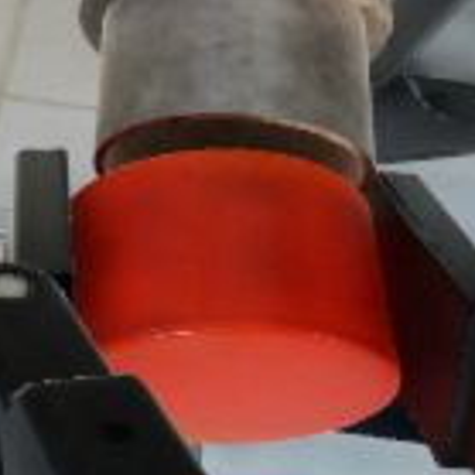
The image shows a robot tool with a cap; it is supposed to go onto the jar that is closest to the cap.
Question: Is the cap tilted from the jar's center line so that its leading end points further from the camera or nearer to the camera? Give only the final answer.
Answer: further
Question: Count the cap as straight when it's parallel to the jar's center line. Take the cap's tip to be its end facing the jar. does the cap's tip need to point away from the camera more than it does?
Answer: no
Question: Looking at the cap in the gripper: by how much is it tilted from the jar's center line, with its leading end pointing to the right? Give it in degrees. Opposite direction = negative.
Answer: -5
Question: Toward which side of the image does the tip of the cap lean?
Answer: Left
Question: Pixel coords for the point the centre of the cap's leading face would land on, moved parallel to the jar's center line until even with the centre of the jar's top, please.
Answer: [212, 192]
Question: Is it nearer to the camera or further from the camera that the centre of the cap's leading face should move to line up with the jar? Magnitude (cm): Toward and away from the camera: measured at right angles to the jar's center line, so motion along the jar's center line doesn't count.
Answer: 0.77 cm nearer
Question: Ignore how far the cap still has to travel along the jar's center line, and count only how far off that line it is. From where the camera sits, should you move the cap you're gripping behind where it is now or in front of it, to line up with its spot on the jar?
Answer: In front
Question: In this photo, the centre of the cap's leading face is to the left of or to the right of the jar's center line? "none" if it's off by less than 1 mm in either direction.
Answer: left
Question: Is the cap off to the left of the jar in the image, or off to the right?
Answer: It's off to the left.
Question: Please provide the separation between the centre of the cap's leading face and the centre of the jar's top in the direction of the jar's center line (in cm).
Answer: 0.47
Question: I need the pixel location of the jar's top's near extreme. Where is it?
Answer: [232, 112]
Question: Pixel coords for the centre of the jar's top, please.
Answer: [231, 172]
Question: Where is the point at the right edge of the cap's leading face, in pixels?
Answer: [369, 219]
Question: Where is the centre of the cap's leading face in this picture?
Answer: [212, 224]
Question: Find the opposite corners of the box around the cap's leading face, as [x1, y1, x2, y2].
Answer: [60, 147, 369, 287]
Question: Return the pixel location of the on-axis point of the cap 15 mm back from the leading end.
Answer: [221, 329]
